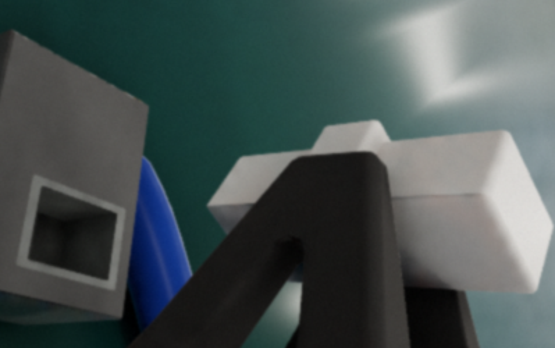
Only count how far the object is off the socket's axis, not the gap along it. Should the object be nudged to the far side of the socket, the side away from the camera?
No
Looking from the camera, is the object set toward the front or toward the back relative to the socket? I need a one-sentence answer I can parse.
It is set toward the back.
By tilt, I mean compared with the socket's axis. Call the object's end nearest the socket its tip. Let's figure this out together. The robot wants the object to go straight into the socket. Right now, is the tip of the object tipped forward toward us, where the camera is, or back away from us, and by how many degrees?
Back away from us, 9 degrees.
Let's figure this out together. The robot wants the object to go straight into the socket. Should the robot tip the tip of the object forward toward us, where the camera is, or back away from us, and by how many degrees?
Forward toward us, 9 degrees.
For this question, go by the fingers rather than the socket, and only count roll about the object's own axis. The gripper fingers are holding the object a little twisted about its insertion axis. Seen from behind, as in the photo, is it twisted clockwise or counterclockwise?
Clockwise
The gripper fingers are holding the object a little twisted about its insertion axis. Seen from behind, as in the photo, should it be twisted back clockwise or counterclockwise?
Counterclockwise
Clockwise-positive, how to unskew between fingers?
-16°
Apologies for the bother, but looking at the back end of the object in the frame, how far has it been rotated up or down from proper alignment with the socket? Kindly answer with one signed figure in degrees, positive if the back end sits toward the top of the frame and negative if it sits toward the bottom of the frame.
-5°
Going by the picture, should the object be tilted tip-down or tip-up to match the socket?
tip-down
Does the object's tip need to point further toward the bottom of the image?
Yes
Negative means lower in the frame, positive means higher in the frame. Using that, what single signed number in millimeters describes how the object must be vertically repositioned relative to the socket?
+2 mm
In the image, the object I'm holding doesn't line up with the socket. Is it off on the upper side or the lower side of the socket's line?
lower
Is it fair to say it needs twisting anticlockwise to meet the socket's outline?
Yes
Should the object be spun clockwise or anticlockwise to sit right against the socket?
anticlockwise
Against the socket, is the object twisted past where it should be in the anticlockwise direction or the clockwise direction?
clockwise
